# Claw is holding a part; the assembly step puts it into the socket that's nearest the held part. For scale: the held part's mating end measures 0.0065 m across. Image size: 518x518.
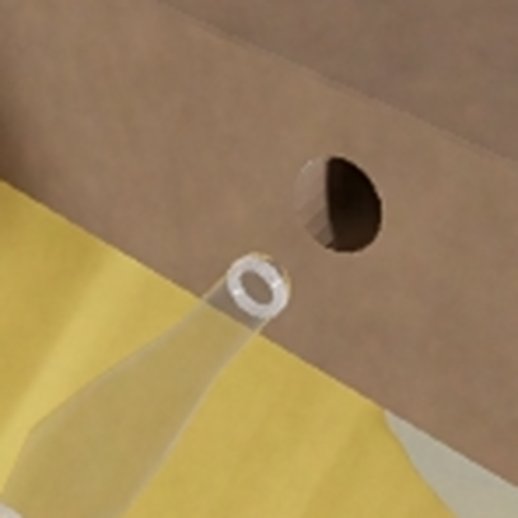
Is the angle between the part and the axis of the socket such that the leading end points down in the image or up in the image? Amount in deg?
4° up

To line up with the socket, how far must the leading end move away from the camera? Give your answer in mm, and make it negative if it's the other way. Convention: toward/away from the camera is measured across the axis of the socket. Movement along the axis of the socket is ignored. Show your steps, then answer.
Leading end at [279, 264], socket at [337, 206]
Gap along the axis ≈ 11.7 mm
Pushed straight in, it lands at [369, 185]
Its miss has a component of 38.2 px towards the camera
Scale that way ≈ 9.75 px/mm
Offset = 38.2 / 9.75 = 3.9 mm
Final answer: 3.9
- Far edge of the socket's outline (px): [307, 232]
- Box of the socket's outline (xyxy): [294, 156, 382, 253]
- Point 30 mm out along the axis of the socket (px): [99, 412]
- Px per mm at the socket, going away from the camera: 9.3
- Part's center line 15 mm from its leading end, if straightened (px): [152, 374]
